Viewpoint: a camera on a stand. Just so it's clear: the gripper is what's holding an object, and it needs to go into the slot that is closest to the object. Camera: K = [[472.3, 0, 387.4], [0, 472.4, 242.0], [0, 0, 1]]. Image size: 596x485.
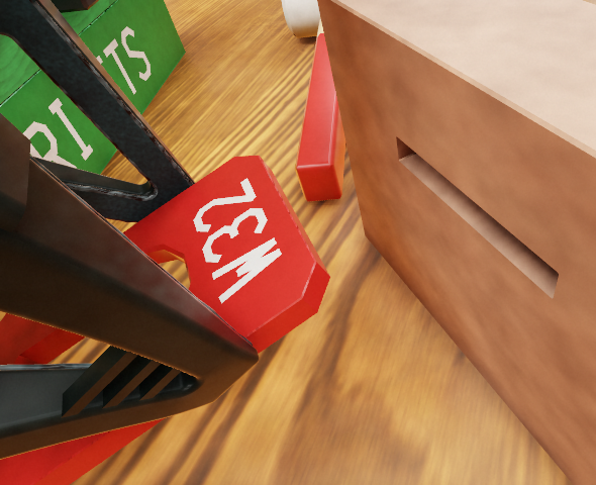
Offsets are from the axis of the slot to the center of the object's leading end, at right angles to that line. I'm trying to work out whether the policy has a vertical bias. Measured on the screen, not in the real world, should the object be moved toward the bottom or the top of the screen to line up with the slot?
Bottom
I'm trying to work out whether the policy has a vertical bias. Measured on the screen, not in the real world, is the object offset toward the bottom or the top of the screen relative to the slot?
Top
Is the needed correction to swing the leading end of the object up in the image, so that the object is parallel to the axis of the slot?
no
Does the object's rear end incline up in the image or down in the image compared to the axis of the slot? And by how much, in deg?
down, 8.9°
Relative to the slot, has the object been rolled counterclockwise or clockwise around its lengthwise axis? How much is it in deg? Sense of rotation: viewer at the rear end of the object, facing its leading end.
0.0°
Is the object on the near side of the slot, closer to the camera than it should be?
No
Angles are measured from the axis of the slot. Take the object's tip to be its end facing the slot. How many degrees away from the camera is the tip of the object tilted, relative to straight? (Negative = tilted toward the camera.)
-14.8°
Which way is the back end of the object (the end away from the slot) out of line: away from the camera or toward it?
Away from the camera
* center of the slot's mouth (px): (463, 206)
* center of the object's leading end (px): (291, 209)
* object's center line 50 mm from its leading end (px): (118, 328)
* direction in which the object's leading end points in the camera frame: [0.82, -0.57, 0.02]
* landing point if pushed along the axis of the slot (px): (404, 158)
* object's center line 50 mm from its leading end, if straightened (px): (75, 307)
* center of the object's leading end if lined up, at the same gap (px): (336, 271)
